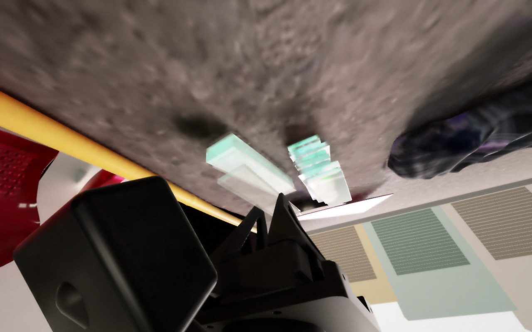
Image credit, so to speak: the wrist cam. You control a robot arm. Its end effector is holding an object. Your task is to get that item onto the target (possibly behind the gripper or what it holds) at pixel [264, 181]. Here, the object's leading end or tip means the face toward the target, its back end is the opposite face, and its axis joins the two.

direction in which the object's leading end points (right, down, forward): [-0.15, -0.72, 0.68]
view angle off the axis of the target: 64.8 deg
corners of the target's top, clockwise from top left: (211, 167), (238, 152), (297, 190), (278, 197)

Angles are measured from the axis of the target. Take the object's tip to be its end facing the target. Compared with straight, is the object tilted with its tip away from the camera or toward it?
It's tilted with its tip away from the camera.

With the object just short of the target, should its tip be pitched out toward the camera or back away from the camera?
Out toward the camera
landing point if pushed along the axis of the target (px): (265, 185)
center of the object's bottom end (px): (267, 198)

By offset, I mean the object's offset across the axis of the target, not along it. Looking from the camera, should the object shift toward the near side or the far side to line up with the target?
Near side

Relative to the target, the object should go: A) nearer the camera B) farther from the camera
A
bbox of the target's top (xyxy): [211, 152, 297, 197]
